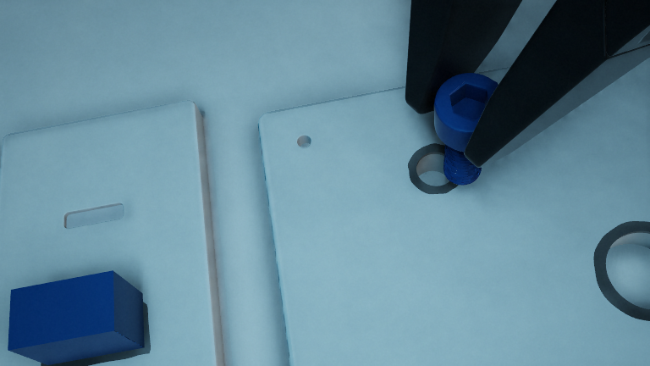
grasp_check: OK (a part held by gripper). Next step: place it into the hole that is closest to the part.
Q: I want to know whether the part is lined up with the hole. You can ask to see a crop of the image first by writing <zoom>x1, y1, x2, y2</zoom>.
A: <zoom>370, 80, 530, 240</zoom>
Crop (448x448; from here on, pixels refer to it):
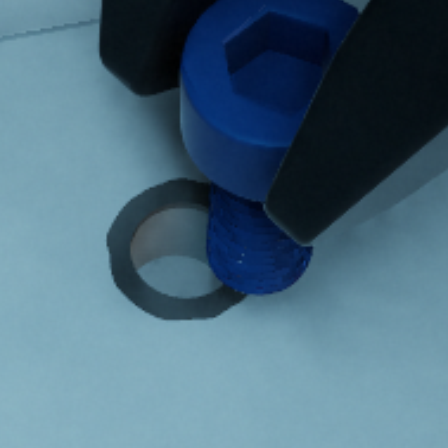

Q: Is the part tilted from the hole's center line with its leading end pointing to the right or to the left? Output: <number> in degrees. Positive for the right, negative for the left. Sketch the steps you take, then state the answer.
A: Leading end at (258, 251)
20 mm back along its center line: (268, 127)
If it were straight, that would be at (289, 122)
The difference has a component of 19.9 px to the left
At about 14.74 px/mm, that's 19.9 / 14.74 = 1.4 mm
Its top leans asin(1.4 / 20) = 4° that way, so its leading end points to the right
Final answer: 4

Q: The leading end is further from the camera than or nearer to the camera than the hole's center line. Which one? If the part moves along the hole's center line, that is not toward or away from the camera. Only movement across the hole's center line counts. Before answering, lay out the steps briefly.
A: Leading end at (258, 251), hole at (184, 249)
Gap along the axis ≈ 4.3 mm
Pushed straight in, it lands at (253, 275)
Its miss has a component of 13.1 px nearer to the camera
Scale that way ≈ 10.9 px/mm
Offset = 13.1 / 10.9 = 1.2 mm
Final answer: Nearer

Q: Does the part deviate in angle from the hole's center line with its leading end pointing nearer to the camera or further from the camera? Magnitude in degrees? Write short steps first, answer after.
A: Leading end at (258, 251)
20 mm back along its center line: (268, 127)
If it were straight, that would be at (289, 122)
The difference has a component of 8.3 px nearer to the camera
At about 12.43 px/mm, that's 8.3 / 12.43 = 0.7 mm
Its top leans asin(0.7 / 20) = 2° that way, so its leading end points further from the camera
Final answer: 2° further

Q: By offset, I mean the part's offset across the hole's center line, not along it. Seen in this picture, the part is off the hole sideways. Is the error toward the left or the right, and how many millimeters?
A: Toward the right, 5.8 mm

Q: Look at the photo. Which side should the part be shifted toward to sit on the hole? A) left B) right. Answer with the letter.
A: A
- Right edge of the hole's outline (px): (238, 259)
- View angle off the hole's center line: 27°
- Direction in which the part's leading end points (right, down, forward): [0.16, 0.41, 0.90]
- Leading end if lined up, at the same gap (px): (188, 225)
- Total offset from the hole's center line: 6.0 mm
